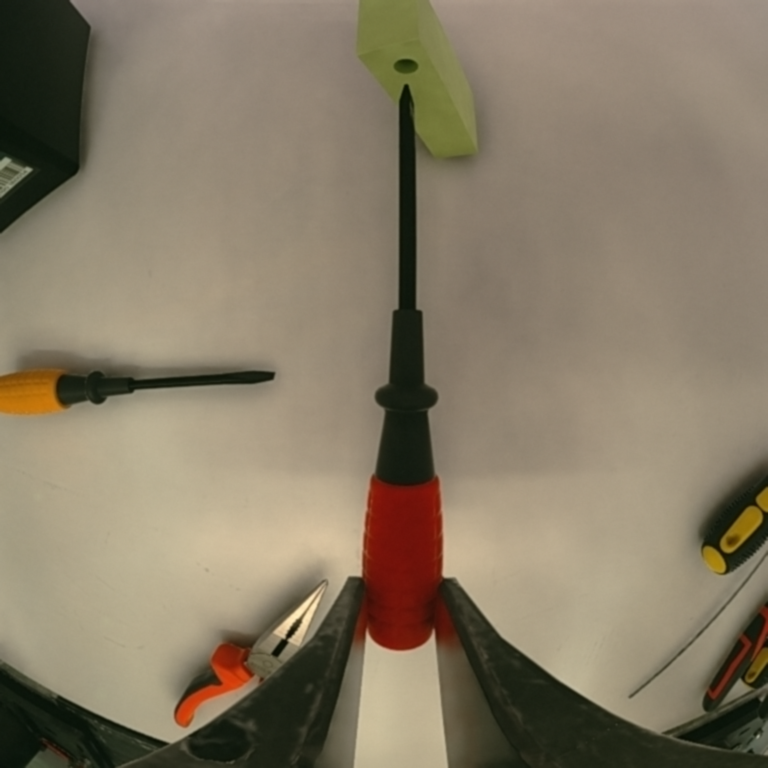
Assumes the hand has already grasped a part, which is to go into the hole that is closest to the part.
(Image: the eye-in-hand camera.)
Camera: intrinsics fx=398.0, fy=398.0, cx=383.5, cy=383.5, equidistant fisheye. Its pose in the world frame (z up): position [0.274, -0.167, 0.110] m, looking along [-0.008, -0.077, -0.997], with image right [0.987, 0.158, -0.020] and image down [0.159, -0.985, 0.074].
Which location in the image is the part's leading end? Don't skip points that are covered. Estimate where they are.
(406, 84)
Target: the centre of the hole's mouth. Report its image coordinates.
(405, 66)
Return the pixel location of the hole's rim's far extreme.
(406, 73)
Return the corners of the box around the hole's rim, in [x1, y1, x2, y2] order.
[393, 58, 418, 73]
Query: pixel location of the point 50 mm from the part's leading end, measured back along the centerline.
(407, 247)
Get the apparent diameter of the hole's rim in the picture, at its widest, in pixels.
25 px
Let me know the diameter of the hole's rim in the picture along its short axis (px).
15 px
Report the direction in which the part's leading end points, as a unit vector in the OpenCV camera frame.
[0.01, -0.99, -0.12]
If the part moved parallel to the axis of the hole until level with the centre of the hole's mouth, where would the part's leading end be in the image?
(406, 70)
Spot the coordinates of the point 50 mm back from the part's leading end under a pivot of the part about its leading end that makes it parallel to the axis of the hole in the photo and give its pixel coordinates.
(408, 245)
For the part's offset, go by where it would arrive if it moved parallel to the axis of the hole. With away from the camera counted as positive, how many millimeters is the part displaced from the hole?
1.9 mm
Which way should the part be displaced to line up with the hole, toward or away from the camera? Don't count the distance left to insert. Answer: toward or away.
toward
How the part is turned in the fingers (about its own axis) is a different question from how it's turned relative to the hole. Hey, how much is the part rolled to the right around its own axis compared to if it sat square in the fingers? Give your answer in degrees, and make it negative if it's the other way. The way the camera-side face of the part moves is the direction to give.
-22
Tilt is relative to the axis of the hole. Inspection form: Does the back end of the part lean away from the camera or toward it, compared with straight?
The back end leans 3° away from the camera.
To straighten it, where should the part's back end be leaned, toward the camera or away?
It should be leaned toward the camera.
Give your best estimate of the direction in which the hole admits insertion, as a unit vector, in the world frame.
[-0.15, 0.99, 0.00]
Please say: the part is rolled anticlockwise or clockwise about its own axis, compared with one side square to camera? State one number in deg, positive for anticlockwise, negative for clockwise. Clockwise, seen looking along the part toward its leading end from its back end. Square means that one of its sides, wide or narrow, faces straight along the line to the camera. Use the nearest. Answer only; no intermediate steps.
20
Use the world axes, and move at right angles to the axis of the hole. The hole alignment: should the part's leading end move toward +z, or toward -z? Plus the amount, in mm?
+z, 1.9 mm
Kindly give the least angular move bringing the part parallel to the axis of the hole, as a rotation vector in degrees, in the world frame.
[-3, 0, 0]
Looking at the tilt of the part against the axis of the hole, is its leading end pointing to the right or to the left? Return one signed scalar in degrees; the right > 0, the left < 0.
0
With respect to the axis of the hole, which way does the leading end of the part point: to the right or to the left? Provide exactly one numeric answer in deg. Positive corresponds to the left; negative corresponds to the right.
0
